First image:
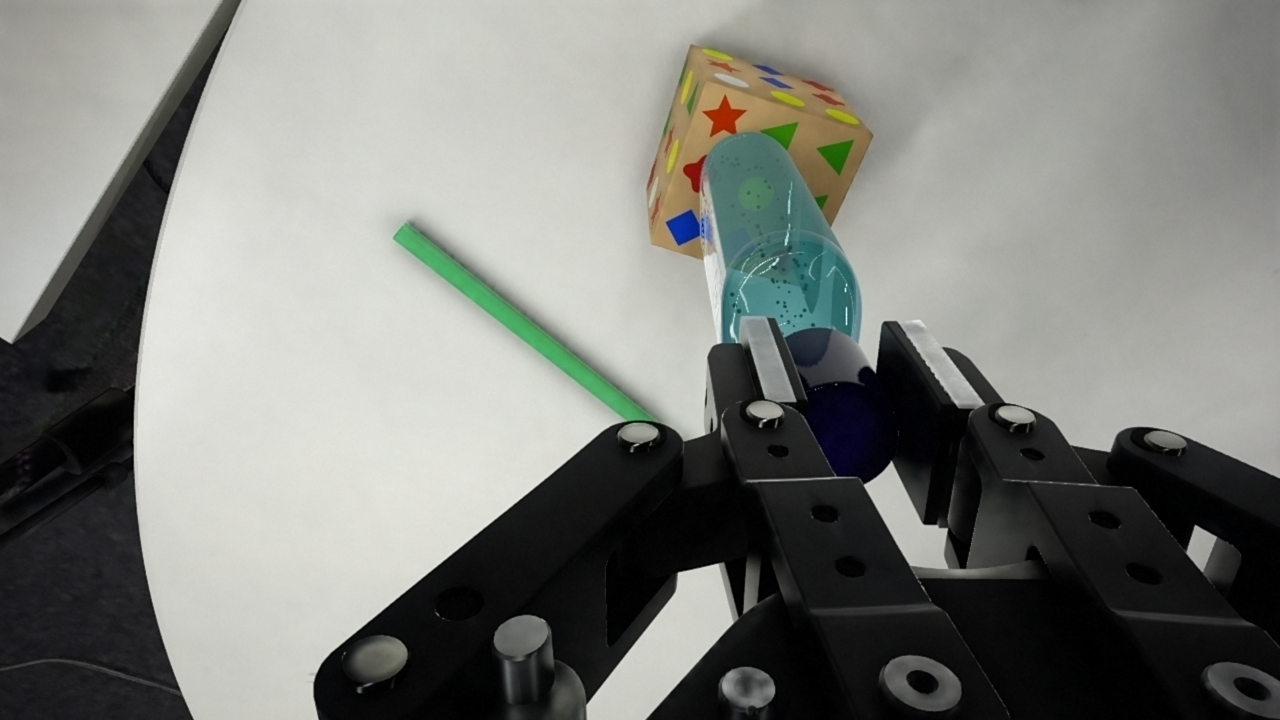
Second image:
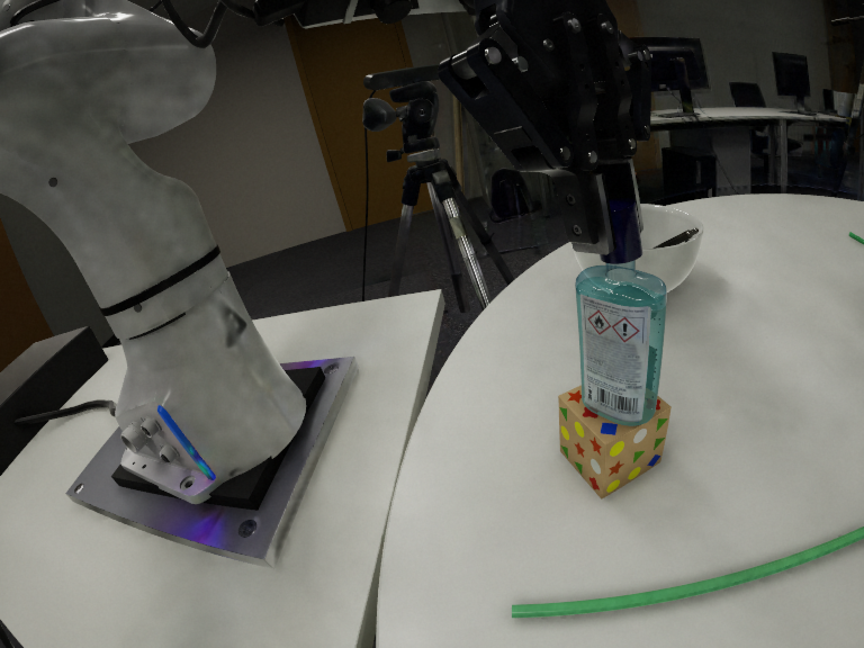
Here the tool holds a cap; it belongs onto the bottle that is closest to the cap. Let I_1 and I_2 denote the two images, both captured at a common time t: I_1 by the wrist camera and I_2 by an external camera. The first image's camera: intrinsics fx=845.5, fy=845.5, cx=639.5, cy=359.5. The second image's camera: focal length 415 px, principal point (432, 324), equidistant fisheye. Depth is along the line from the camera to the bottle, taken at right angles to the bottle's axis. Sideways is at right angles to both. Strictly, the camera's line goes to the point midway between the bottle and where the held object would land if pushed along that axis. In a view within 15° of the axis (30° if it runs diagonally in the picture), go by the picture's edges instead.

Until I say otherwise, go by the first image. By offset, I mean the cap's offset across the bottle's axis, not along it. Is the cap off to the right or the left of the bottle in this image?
The right

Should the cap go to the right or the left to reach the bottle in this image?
The left

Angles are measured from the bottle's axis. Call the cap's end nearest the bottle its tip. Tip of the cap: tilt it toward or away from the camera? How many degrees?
Toward, 7°
